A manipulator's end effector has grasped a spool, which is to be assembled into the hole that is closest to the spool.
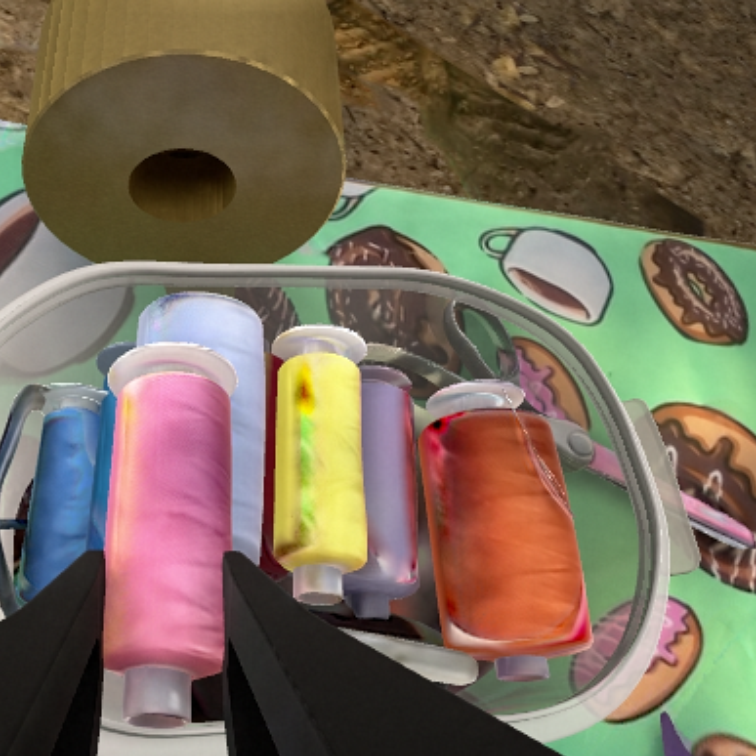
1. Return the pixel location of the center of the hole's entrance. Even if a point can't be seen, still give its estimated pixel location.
(181,187)
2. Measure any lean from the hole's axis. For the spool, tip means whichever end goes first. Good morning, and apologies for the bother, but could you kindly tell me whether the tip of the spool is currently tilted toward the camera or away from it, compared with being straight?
Away
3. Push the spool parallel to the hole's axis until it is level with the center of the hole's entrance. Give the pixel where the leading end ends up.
(180,134)
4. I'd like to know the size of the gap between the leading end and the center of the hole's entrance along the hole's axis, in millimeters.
64.0 mm
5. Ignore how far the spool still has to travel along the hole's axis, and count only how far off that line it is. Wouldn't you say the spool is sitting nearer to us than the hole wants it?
Yes
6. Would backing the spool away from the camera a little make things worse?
No
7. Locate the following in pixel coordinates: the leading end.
(172,378)
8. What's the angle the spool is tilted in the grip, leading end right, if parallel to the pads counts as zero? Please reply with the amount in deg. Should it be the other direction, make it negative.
+2
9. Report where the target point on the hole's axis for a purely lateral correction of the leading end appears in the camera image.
(174,418)
